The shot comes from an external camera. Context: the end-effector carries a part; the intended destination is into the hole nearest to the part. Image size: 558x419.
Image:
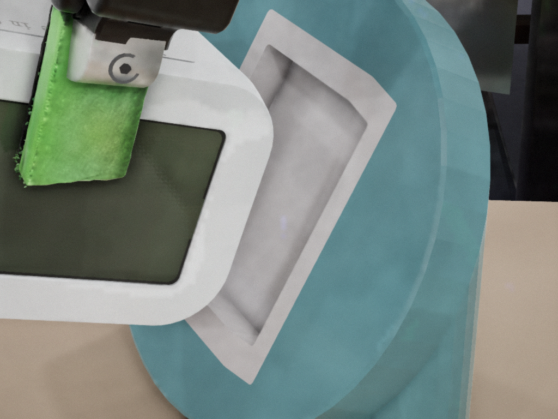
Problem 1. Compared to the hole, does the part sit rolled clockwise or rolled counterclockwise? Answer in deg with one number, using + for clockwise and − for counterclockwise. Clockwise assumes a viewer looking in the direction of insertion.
1
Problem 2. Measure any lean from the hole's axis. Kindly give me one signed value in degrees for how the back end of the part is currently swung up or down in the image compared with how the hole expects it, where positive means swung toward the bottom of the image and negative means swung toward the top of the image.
+7°
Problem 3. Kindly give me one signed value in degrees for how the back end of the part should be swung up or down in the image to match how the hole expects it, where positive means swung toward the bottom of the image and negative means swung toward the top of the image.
-7°
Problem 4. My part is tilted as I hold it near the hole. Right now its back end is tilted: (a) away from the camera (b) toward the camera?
a
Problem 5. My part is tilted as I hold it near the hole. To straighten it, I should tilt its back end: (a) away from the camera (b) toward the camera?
b
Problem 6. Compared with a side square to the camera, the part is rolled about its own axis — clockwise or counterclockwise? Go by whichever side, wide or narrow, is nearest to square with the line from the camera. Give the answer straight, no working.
Clockwise
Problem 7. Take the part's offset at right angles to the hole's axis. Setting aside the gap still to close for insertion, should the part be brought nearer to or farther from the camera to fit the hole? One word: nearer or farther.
nearer
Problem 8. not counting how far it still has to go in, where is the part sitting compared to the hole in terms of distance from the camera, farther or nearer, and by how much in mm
farther, 1.0 mm
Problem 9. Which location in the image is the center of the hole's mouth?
(259, 192)
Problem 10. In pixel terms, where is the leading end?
(219, 175)
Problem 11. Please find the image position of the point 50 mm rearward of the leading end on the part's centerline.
(36, 153)
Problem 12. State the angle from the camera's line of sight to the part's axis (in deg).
62°
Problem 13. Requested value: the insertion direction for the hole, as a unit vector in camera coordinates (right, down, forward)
[0.74, 0.18, 0.65]
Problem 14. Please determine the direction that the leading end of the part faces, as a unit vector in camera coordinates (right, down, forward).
[0.85, 0.09, 0.51]
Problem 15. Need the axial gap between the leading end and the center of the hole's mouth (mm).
13.8 mm
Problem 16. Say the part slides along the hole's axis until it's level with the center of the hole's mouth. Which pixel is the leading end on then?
(258, 185)
